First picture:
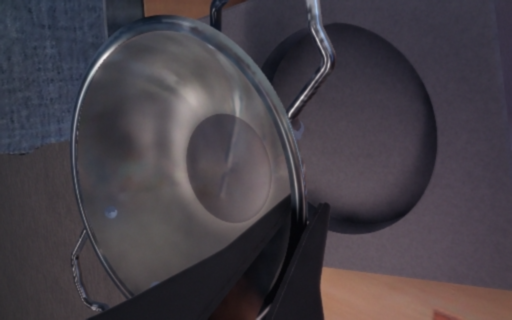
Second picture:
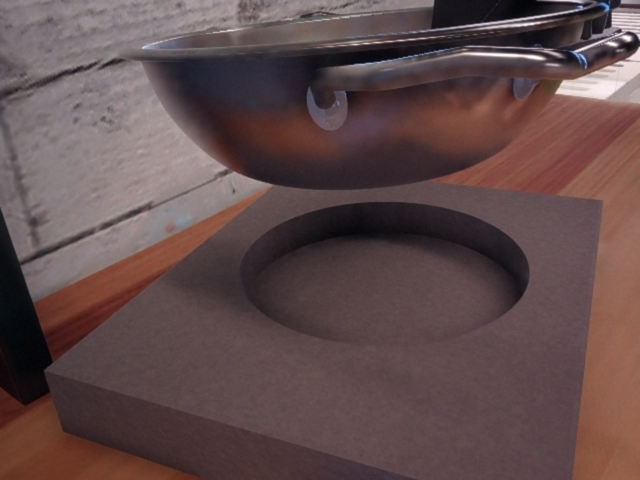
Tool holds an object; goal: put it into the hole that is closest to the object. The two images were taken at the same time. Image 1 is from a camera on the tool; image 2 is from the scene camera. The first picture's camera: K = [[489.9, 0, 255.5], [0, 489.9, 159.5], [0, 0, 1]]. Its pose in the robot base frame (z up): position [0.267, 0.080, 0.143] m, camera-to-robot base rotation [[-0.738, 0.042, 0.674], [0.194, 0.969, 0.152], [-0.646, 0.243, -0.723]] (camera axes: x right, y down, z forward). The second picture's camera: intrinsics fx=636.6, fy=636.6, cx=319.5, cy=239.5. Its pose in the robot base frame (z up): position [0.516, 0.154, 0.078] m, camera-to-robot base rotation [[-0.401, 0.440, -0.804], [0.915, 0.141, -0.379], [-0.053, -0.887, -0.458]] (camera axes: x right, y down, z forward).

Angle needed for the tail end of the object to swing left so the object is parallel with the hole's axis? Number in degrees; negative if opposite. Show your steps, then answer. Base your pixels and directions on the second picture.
Leading end at [363, 161]
30 mm back along its center line: [355, 21]
If it were straight, that would be at [360, 23]
The difference has a component of 5.9 px left
At about 4.85 px/mm, that's 5.9 / 4.85 = 1.2 mm
Its tail end leans asin(1.2 / 30) = 2° that way, so its leading end points right
Answer: -2

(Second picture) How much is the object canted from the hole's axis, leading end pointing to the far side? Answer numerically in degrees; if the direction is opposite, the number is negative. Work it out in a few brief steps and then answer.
If it were straight, the object would be seen about 70° from end-on
It's seen about 75° from end-on
Its tail end leans 75 - 70 = 5° to the far side, so its leading end points to the near side
Answer: -5

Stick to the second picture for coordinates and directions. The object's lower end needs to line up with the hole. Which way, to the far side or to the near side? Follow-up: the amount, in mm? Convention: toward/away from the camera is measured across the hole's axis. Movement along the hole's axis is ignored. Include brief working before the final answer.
The second picture: leading end at [363, 161], hole at [381, 259]
The first picture: leading end at [227, 167], hole at [330, 133]
Let g be the gap along the axis, d the offset away from the second picture's camera, and s the offset to the right in the second picture
s ≈ -3.9 mm
In the second picture it looks 22.2 mm out along the axis: 0.87 g + 0.49 d + 0.01 s = 22.2
In the first picture it looks 37.1 mm out along the axis: 0.57 g - 0.82 d - 0.1 s = 37.1
Solving: g = 36.5 mm, d = -19.4 mm
Answer: Far side, 19.4 mm

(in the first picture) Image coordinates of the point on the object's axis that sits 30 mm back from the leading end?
[162, 186]

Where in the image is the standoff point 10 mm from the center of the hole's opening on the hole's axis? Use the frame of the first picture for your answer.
[315, 138]

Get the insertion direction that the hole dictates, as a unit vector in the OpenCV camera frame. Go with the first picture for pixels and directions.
[0.65, -0.24, 0.72]

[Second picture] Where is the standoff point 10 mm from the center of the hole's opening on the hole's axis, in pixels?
[380, 227]

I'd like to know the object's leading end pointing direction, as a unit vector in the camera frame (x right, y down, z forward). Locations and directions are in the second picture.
[0.09, 0.93, 0.36]

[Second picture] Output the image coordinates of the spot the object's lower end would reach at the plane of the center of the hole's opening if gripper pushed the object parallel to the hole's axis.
[367, 297]

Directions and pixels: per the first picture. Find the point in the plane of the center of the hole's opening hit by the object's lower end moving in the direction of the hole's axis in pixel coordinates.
[290, 144]

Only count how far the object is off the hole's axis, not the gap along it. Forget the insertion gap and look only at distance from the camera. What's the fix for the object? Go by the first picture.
Move it toward the camera.

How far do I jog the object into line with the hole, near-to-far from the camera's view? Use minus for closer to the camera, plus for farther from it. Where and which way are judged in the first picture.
-20.0 mm
